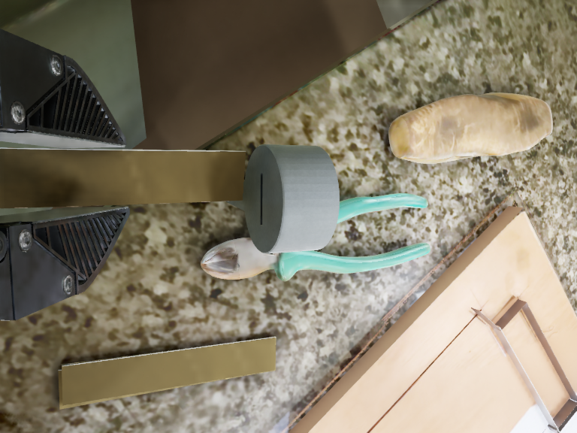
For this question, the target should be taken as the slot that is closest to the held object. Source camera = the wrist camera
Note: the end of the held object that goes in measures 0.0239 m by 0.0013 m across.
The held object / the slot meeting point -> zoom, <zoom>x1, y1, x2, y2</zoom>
<zoom>40, 30, 330, 320</zoom>
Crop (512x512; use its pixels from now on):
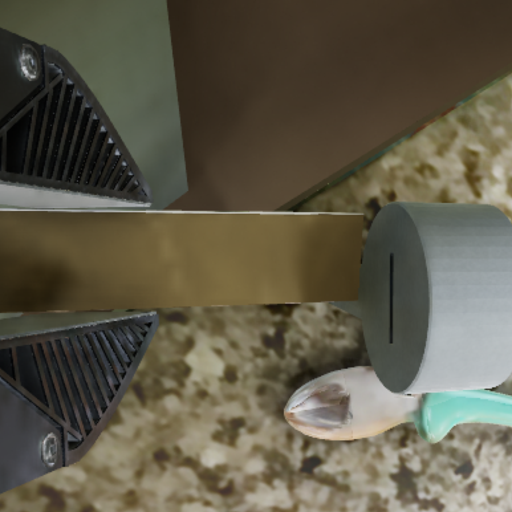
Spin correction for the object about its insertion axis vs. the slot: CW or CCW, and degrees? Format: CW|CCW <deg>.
CCW 11.6
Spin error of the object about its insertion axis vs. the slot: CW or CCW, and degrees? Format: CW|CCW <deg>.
CW 11.6
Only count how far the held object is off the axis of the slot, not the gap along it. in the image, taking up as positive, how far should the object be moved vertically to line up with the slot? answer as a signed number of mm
-11.2 mm
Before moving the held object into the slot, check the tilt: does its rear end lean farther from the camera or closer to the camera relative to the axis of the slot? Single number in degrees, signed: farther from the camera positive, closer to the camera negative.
-0.5
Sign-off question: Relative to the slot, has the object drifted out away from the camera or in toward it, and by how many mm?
In toward the camera, 2.3 mm
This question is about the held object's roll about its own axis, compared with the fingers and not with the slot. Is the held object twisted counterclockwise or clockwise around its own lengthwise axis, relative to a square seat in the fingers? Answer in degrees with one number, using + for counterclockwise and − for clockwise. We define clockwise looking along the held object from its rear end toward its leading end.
-13.7
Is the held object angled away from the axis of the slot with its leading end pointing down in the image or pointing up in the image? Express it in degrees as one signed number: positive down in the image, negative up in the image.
-0.4
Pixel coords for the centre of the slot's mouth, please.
(391, 298)
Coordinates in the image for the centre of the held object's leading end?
(360, 257)
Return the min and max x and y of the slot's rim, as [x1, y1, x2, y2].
[389, 253, 393, 344]
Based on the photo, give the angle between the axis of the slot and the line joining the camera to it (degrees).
68.8°
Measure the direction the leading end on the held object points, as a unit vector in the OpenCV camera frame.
[0.91, -0.04, 0.42]
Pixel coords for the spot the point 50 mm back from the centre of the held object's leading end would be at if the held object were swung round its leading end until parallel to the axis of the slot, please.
(163, 257)
